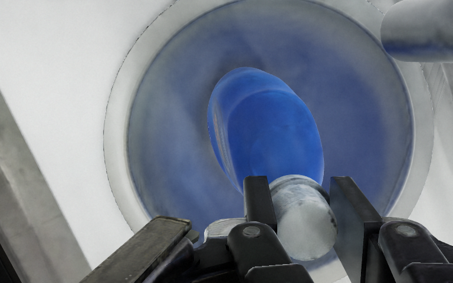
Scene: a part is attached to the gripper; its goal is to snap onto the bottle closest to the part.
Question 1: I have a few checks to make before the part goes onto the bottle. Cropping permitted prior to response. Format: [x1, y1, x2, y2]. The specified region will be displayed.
[220, 150, 350, 280]
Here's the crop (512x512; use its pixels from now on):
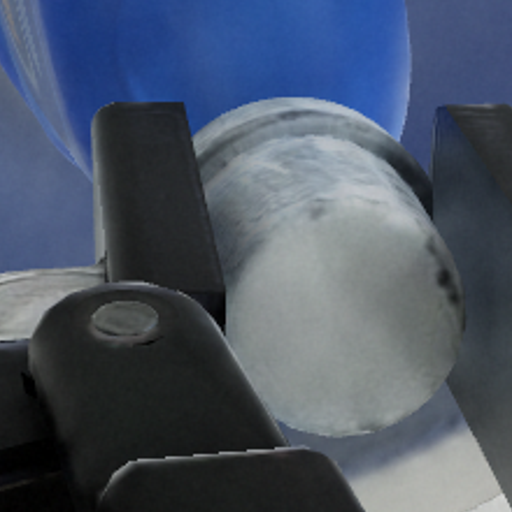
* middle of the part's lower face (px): [288, 236]
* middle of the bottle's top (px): [262, 89]
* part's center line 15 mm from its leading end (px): [321, 285]
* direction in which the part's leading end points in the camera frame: [-0.05, -0.13, 0.99]
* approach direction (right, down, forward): [-0.08, -0.18, 0.98]
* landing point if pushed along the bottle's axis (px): [230, 151]
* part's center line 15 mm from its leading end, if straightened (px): [326, 293]
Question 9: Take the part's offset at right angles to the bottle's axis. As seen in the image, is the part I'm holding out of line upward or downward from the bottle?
downward
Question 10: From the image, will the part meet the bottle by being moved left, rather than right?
No
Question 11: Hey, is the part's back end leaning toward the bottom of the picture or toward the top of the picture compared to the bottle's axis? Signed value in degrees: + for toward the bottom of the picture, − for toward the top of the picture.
-3
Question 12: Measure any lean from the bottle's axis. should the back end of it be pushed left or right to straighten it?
right
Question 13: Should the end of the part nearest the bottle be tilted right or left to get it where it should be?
left
